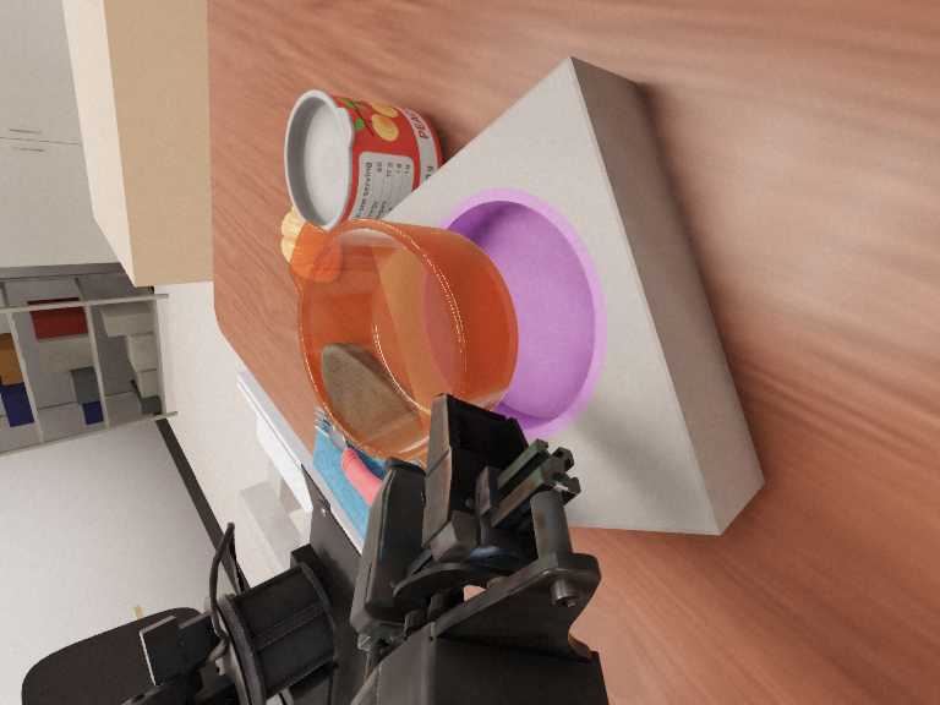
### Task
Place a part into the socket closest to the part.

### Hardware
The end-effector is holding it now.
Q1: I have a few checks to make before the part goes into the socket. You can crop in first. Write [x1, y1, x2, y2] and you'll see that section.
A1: [370, 120, 770, 520]
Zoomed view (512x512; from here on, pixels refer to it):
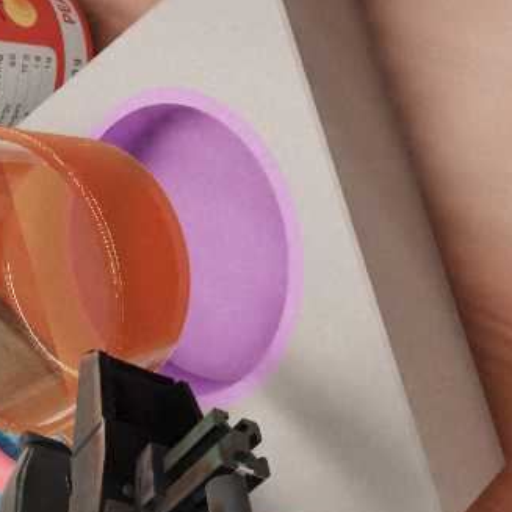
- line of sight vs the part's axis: 43 degrees
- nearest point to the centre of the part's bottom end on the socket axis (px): (147, 258)
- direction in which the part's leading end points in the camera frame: [0.62, -0.18, 0.77]

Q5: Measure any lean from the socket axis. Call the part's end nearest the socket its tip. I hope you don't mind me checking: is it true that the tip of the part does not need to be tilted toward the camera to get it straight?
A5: No
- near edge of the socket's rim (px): (285, 231)
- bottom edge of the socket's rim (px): (188, 396)
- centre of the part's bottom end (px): (87, 268)
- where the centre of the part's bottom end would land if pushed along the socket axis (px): (101, 265)
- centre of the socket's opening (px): (161, 255)
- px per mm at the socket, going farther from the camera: 2.4
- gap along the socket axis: 5.8 mm
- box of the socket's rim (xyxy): [70, 103, 288, 396]
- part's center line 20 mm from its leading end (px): (43, 277)

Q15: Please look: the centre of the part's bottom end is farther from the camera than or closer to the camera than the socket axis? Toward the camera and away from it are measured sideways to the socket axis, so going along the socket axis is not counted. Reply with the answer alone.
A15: farther

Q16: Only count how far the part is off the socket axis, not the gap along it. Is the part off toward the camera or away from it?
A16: away
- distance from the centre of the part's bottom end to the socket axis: 28.1 mm
